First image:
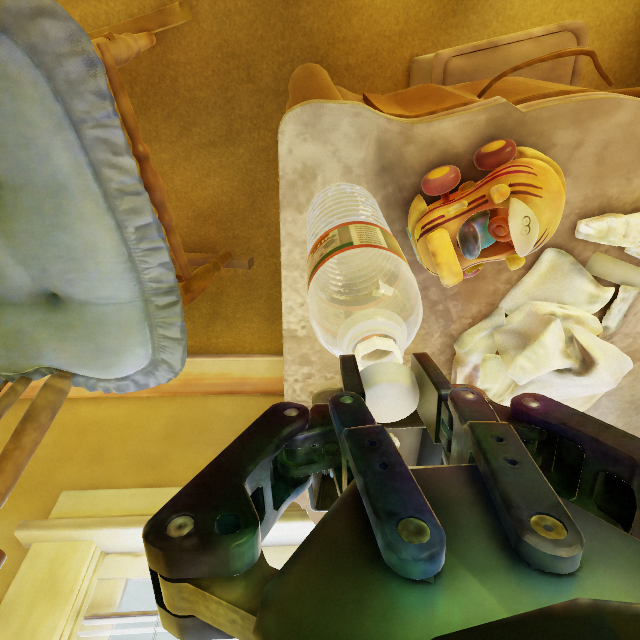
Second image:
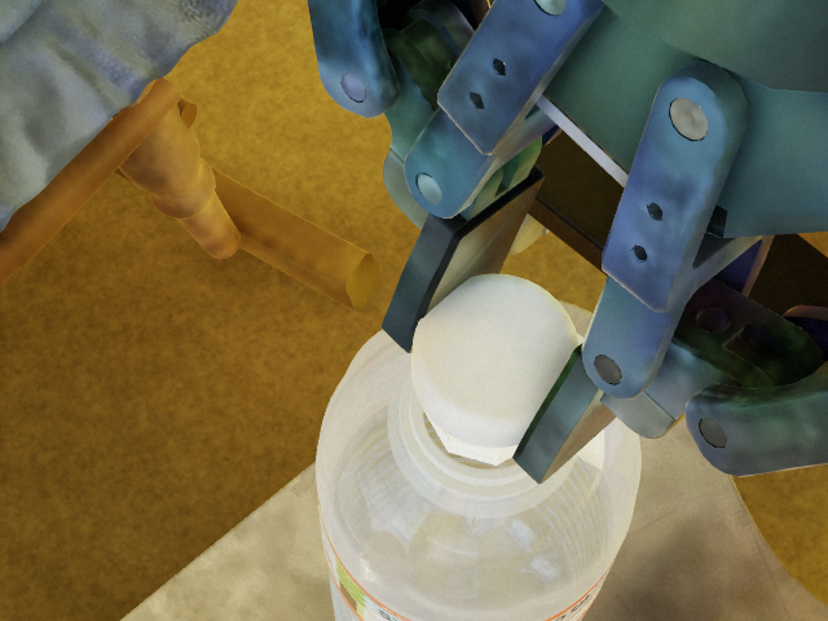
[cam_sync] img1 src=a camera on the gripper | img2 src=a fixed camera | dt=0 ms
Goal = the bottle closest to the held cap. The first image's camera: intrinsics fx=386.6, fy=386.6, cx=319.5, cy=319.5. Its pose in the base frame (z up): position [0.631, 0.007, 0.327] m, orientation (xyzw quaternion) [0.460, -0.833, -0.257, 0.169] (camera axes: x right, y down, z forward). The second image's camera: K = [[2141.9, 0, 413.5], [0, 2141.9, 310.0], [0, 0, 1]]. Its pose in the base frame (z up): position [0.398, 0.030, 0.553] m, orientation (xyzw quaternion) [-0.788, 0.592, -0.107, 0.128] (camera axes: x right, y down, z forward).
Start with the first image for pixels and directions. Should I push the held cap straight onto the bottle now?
Yes. It's lined up and straight, so push it straight on.
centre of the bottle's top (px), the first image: (378, 364)
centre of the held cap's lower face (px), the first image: (383, 384)
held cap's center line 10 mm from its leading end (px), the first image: (387, 402)
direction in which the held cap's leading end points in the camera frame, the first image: [-0.02, -0.60, 0.80]
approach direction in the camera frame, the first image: [-0.04, -0.58, 0.81]
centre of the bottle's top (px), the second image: (490, 391)
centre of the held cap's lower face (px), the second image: (494, 368)
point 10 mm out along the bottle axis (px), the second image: (493, 374)
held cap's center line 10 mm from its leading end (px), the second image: (495, 350)
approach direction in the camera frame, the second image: [-0.02, 0.33, 0.94]
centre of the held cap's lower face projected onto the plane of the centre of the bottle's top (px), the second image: (490, 391)
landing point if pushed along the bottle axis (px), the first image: (378, 364)
